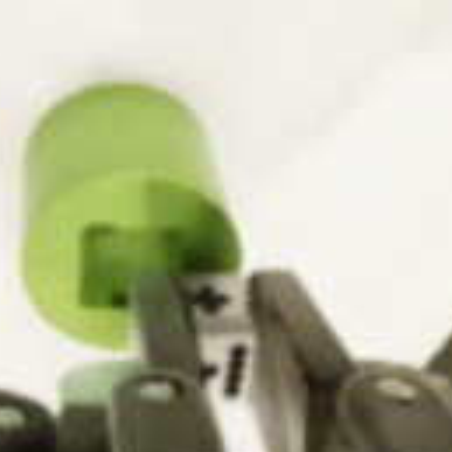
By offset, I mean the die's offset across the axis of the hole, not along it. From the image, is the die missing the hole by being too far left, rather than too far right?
No
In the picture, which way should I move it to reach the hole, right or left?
left
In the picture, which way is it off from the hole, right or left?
right
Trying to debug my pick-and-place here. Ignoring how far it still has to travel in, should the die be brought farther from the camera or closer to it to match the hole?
Closer
